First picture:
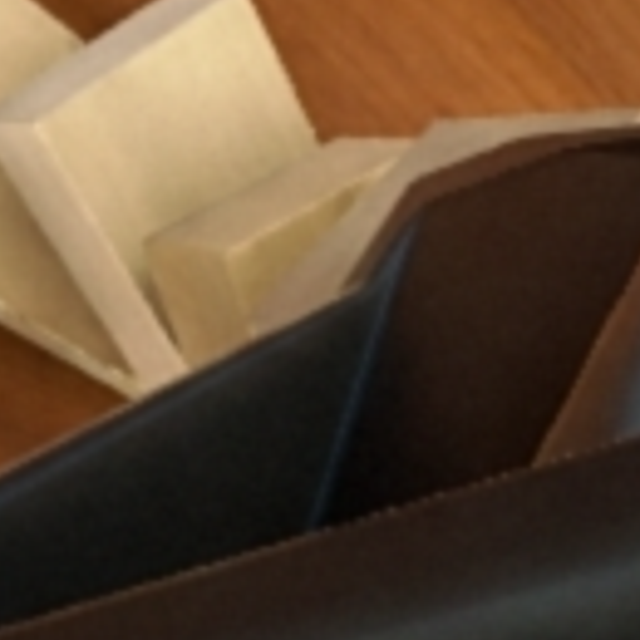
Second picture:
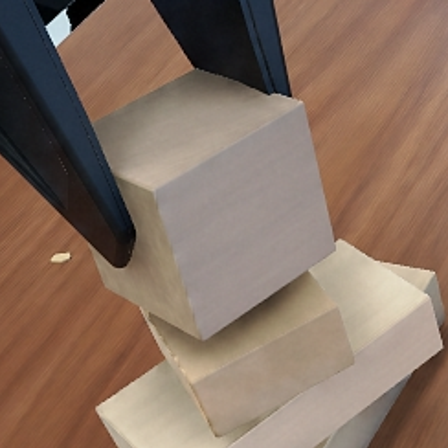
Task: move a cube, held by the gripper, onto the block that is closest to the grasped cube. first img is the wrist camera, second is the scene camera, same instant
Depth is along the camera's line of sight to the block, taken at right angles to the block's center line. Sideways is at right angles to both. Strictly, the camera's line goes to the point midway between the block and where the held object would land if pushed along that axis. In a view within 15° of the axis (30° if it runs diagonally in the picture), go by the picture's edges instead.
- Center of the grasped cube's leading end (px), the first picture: [424, 324]
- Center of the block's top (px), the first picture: [374, 317]
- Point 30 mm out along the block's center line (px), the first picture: [608, 362]
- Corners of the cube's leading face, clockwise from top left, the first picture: [434, 117], [568, 330], [413, 527], [241, 317]
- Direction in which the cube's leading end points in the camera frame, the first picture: [-0.64, -0.08, 0.76]
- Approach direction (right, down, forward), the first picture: [-0.73, -0.11, 0.67]
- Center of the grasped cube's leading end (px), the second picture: [220, 270]
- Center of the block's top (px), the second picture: [231, 298]
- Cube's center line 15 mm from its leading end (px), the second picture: [197, 195]
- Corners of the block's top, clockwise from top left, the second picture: [130, 292], [269, 222], [339, 304], [189, 384]
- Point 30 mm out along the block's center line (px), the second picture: [175, 161]
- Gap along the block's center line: 6.9 mm
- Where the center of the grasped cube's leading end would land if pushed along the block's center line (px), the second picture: [232, 299]
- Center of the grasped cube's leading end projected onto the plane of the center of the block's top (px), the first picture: [377, 315]

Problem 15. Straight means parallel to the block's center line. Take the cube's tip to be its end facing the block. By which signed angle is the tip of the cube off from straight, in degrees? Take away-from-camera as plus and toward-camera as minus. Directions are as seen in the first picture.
+7°

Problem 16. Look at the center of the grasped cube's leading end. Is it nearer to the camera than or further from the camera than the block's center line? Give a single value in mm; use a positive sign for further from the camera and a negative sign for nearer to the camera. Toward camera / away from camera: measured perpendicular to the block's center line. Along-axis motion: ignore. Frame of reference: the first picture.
0.3

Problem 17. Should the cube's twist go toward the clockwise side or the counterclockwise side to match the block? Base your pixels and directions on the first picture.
clockwise

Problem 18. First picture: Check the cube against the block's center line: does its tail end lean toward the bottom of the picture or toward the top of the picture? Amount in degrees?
1 degree up
